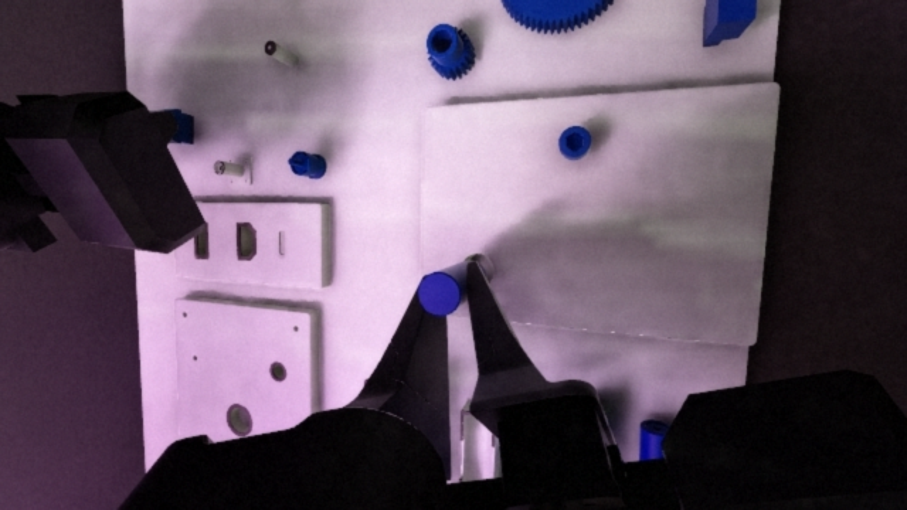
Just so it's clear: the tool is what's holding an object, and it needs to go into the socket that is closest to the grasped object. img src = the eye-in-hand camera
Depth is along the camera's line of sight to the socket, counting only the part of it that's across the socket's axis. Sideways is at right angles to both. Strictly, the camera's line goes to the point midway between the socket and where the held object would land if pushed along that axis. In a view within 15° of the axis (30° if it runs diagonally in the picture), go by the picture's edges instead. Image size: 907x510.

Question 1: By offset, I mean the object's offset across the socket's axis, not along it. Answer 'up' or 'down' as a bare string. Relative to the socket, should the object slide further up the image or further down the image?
up
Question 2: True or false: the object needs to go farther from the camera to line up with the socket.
False
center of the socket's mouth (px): (477, 270)
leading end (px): (470, 276)
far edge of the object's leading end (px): (455, 283)
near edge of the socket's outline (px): (492, 263)
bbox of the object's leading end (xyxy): [454, 259, 486, 293]
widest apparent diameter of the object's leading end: 34 px
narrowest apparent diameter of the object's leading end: 32 px
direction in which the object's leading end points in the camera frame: [0.27, -0.08, 0.96]
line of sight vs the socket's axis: 16°
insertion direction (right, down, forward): [0.31, -0.08, 0.95]
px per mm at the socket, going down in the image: 2.0
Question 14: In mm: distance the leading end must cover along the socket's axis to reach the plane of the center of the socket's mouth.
Can't tell exactly from this far: probably 0 to 13 mm. A closer look would settle it.
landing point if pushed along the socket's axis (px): (474, 274)
